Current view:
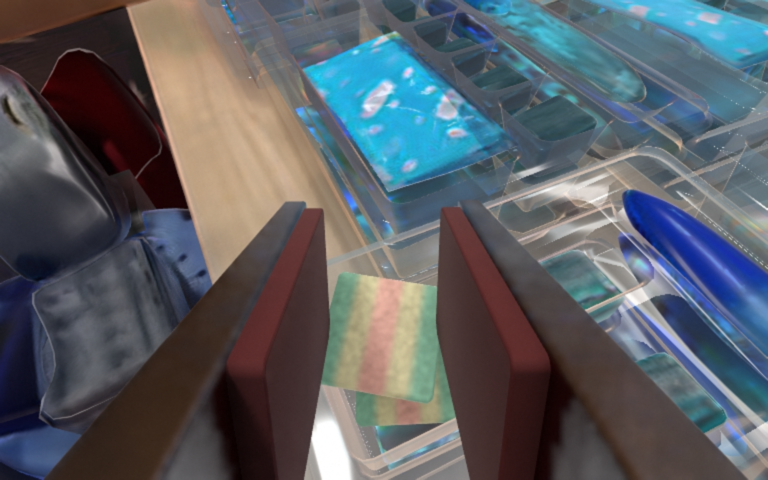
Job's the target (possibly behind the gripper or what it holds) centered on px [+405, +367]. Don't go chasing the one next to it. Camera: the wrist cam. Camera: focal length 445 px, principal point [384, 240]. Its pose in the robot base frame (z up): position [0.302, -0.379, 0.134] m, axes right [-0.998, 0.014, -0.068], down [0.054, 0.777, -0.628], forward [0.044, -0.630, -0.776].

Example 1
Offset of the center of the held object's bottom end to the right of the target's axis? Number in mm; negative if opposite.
-3.8
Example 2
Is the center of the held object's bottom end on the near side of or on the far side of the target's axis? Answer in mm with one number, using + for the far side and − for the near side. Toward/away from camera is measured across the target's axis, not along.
+0.5
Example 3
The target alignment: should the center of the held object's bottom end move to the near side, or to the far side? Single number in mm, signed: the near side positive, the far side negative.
+0.5
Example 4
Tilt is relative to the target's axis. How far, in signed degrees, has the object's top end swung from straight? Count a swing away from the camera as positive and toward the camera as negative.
-4°
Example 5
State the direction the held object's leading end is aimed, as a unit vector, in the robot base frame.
[0.08, -0.07, -0.99]
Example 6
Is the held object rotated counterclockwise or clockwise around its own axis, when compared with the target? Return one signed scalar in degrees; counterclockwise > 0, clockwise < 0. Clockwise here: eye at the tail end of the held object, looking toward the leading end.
-12
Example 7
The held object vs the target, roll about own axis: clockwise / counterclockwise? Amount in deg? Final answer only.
Clockwise, 12°
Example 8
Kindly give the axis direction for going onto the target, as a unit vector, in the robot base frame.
[0.00, 0.00, -1.00]
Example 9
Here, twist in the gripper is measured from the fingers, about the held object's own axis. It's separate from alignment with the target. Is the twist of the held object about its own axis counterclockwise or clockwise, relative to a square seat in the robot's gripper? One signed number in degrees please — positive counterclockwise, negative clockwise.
-11
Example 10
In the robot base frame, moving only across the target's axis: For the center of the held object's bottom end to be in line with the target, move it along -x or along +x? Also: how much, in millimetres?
-x, 3.9 mm
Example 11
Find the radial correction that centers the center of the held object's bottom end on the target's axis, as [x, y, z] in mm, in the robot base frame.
[-3.9, 0.2, 0.0]
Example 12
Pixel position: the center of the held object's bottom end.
[382, 336]
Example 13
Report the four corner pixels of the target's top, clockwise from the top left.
[356, 323], [449, 318], [463, 418], [354, 424]
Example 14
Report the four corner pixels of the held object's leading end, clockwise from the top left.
[340, 277], [444, 293], [431, 405], [311, 383]
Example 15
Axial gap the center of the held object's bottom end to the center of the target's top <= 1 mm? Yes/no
No
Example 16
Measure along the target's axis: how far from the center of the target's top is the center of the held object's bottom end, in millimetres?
14.2 mm
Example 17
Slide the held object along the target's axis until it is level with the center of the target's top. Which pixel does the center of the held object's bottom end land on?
[386, 367]
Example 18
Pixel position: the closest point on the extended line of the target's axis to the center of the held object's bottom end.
[403, 335]
